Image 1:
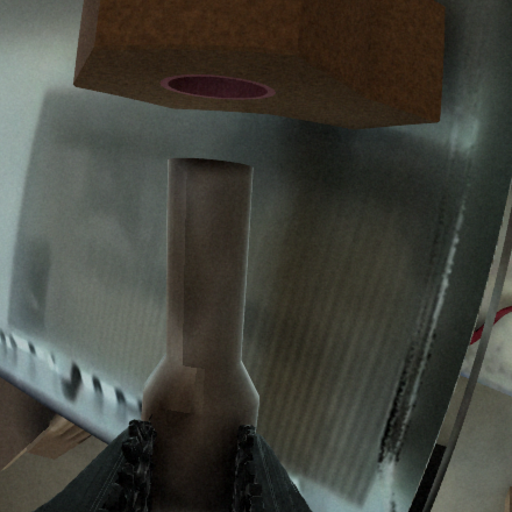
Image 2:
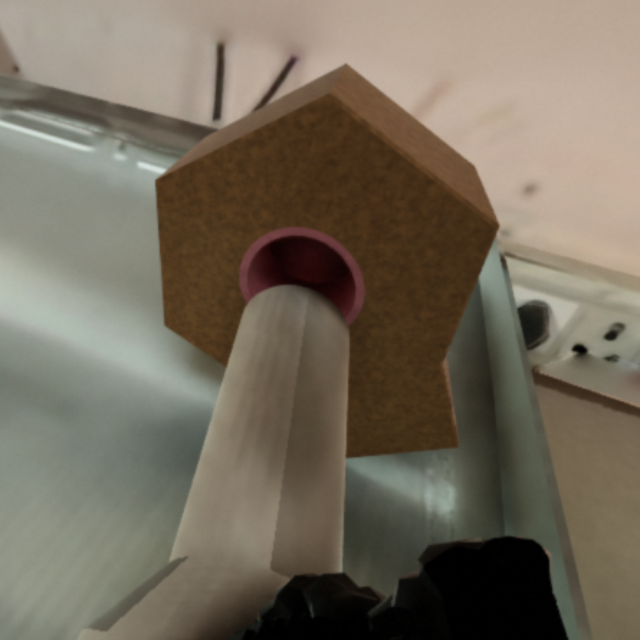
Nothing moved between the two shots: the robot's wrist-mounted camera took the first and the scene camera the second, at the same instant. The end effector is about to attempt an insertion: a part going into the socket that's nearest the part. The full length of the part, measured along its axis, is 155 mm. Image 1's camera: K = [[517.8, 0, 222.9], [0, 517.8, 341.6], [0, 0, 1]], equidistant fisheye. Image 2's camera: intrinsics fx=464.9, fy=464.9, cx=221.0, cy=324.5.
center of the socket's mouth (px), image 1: [217, 87]
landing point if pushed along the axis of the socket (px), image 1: [217, 85]
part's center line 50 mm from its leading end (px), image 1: [190, 406]
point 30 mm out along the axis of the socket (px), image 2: [264, 406]
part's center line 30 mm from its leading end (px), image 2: [254, 503]
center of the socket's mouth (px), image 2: [300, 286]
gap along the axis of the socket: 15.5 mm
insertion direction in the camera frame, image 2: [0.29, -0.58, 0.77]
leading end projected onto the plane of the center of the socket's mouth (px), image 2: [309, 280]
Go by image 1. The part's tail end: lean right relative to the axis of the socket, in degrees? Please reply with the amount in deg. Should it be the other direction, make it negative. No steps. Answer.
-0.2
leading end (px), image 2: [294, 332]
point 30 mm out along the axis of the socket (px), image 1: [204, 233]
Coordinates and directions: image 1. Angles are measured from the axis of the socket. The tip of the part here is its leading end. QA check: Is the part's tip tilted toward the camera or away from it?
The tip is tilted 2.7° away from the camera.
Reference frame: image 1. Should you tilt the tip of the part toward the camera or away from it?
toward
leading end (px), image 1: [211, 161]
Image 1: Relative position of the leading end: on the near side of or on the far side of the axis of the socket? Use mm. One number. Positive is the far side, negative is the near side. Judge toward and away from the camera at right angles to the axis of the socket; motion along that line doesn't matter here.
-2.0
